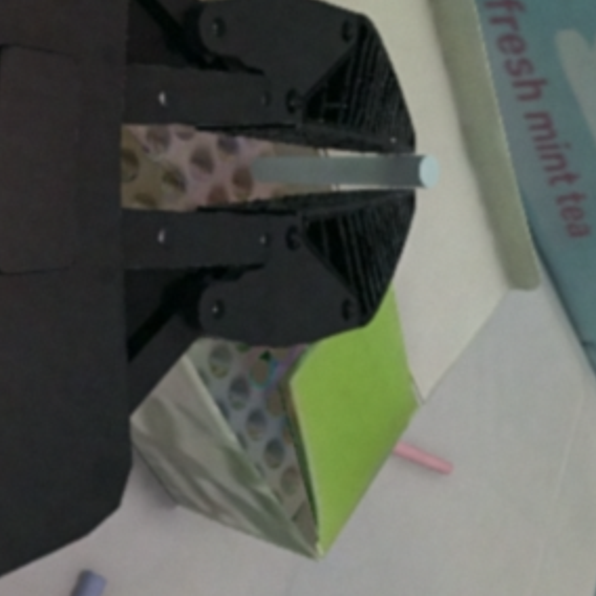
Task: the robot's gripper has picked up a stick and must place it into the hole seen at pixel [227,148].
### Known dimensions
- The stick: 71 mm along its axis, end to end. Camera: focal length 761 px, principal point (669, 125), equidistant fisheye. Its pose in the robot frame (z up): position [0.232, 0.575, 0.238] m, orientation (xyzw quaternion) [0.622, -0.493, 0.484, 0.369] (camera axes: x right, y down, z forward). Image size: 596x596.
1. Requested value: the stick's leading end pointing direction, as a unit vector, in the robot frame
[0.01, -0.08, -1.00]

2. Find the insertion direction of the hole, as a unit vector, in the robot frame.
[0.00, 0.00, -1.00]

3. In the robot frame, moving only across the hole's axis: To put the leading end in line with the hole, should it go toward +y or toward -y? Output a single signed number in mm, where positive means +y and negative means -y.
13.0

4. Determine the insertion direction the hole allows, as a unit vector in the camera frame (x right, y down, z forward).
[-0.97, 0.02, 0.26]

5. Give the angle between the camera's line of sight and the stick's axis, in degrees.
39°

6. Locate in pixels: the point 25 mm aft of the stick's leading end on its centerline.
(311, 170)

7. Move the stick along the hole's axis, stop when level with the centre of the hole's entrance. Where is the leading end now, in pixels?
(254, 169)

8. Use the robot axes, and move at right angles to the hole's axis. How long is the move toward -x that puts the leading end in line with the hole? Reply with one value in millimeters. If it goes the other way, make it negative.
-3.8

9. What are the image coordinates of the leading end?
(259, 169)

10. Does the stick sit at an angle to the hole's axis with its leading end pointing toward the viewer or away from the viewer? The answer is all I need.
Away

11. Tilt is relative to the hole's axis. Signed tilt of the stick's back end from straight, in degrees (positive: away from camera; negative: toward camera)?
-5°

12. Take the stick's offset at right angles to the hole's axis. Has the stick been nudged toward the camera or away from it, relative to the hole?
Away from it

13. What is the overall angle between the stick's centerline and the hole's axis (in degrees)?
5°
